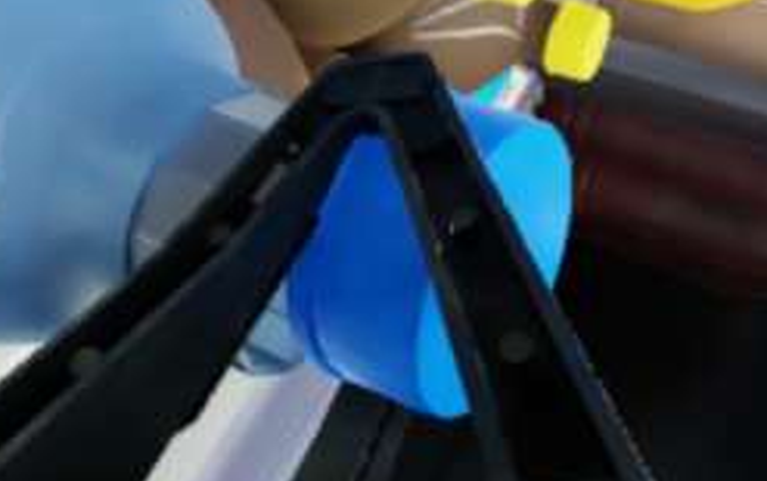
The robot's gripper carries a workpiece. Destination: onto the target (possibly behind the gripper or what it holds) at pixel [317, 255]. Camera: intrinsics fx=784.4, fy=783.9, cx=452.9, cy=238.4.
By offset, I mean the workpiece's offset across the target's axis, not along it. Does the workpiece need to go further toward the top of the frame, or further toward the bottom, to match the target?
Further toward the bottom
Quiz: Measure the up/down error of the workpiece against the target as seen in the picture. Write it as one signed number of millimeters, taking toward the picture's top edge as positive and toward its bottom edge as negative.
+7.0 mm
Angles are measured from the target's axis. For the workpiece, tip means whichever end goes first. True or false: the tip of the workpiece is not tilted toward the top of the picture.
True
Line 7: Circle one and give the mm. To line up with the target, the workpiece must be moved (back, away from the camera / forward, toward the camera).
Forward, toward the camera, 6.9 mm
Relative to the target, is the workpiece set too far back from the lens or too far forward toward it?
Too far back from the lens, 6.9 mm.
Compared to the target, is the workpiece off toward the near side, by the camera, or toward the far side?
Toward the far side, 6.9 mm.
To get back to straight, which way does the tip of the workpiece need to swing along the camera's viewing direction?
Toward the camera
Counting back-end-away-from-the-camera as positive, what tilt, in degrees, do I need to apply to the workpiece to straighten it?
7 degrees
